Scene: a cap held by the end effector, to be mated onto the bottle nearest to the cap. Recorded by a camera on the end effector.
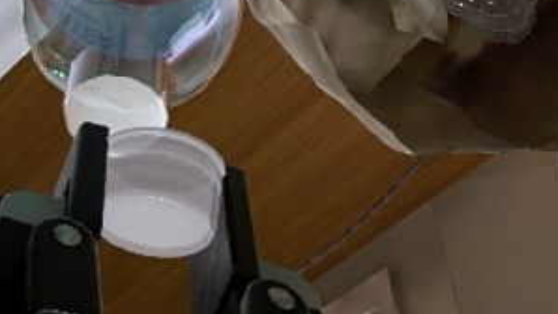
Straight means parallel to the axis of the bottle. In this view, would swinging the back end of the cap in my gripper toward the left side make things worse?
Yes
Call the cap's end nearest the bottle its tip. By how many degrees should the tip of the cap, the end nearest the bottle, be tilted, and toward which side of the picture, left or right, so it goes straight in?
3.0° to the left
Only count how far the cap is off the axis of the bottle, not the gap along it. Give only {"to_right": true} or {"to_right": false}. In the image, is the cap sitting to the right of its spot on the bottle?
{"to_right": true}
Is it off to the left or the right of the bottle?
right
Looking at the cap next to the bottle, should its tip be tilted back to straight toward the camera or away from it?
Its tip should be tilted back away from the camera.
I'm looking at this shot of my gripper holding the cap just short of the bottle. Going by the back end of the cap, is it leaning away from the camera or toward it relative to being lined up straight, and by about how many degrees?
Away from the camera, 14.6°
